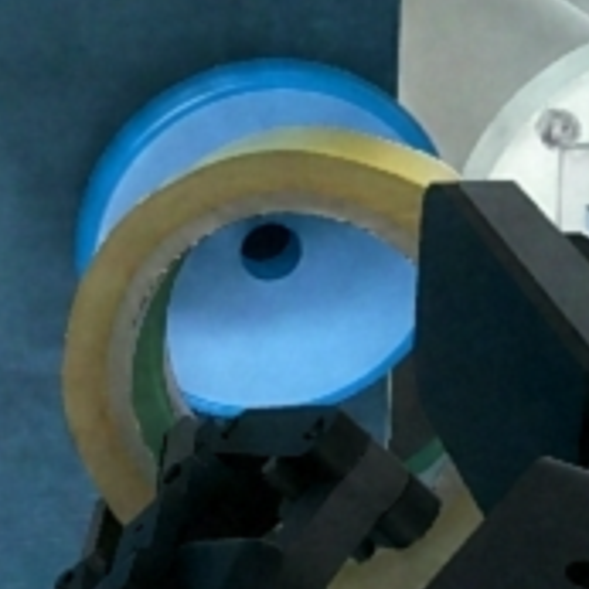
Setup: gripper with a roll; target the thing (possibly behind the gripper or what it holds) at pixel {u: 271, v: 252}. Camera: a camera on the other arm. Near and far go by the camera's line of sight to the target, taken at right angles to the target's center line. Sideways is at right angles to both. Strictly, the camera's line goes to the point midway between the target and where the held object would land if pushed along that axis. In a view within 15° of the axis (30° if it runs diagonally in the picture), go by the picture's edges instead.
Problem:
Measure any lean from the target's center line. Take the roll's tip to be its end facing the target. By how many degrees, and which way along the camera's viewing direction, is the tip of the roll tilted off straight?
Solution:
21.9° away from the camera
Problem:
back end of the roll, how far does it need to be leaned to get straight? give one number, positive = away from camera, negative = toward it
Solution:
+21.9°
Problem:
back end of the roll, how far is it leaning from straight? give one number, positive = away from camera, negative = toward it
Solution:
-21.9°
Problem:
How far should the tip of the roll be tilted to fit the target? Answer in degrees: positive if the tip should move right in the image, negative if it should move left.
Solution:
-11.0°
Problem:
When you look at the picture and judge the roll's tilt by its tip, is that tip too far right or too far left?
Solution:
The tip is too far right.
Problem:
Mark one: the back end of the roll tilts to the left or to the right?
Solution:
left
